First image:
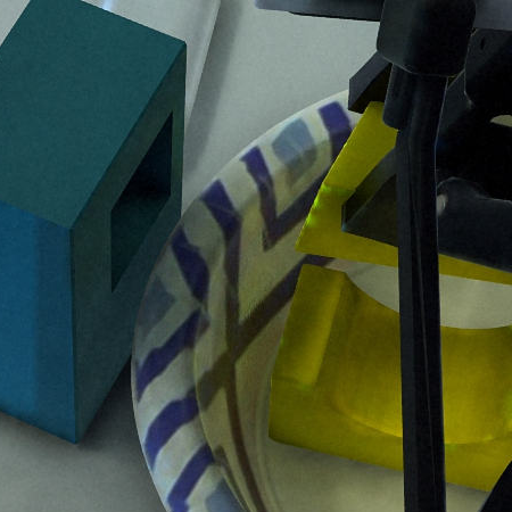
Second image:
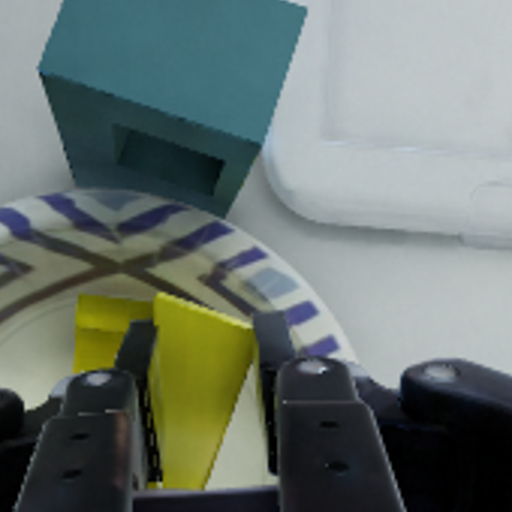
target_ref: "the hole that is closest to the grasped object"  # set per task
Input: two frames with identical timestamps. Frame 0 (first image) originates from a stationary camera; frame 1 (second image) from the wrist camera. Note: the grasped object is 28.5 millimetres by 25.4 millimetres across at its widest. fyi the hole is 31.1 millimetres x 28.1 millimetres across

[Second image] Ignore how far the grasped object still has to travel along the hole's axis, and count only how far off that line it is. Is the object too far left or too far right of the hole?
right
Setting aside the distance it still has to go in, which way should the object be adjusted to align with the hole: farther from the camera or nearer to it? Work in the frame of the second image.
Farther
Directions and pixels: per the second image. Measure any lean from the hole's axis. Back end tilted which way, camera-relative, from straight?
Away from the camera.
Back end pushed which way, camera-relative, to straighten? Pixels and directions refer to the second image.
Toward the camera.
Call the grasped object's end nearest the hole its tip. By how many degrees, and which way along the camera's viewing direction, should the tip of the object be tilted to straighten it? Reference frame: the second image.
10° away from the camera
